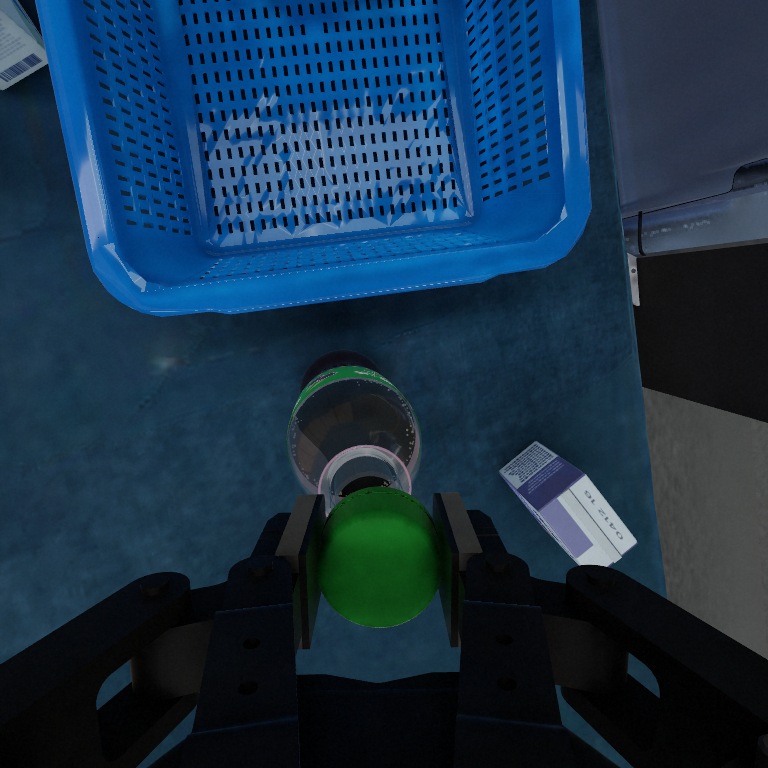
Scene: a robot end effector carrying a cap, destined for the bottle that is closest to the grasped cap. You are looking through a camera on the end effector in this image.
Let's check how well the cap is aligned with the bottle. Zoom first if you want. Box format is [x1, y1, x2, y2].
[270, 420, 490, 640]
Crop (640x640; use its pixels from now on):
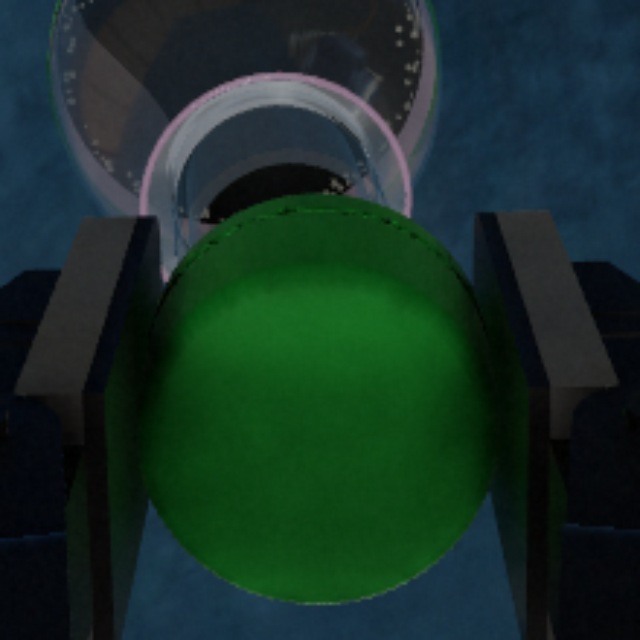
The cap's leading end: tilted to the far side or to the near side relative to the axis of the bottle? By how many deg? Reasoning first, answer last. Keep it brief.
Leading end at (318, 354)
10 mm back along its center line: (318, 405)
If it were straight, that would be at (330, 405)
The difference has a component of 2.4 px to the near side
At about 11.02 px/mm, that's 2.4 / 11.02 = 0.2 mm
Its tail end leans asin(0.2 / 10) = 1° that way, so its leading end points to the far side
So: 1° to the far side
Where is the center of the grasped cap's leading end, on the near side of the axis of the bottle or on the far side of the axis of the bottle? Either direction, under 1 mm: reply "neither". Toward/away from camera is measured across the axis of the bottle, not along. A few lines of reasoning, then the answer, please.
Leading end at (318, 354), bottle at (287, 257)
Gap along the axis ≈ 33.9 mm
Pushed straight on, it lands at (287, 222)
Its miss has a component of 33.8 px to the near side
Scale that way ≈ 8.55 px/mm
Offset = 33.8 / 8.55 = 4.0 mm
So: near side
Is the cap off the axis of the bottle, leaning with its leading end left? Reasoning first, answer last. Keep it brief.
Leading end at (318, 354)
10 mm back along its center line: (318, 405)
If it were straight, that would be at (330, 405)
The difference has a component of 11.9 px left
At about 11.87 px/mm, that's 11.9 / 11.87 = 1.0 mm
Its tail end leans asin(1.0 / 10) = 6° that way, so its leading end points right
So: no
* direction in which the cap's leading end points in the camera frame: [-0.01, -0.16, 0.99]
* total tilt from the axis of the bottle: 6°
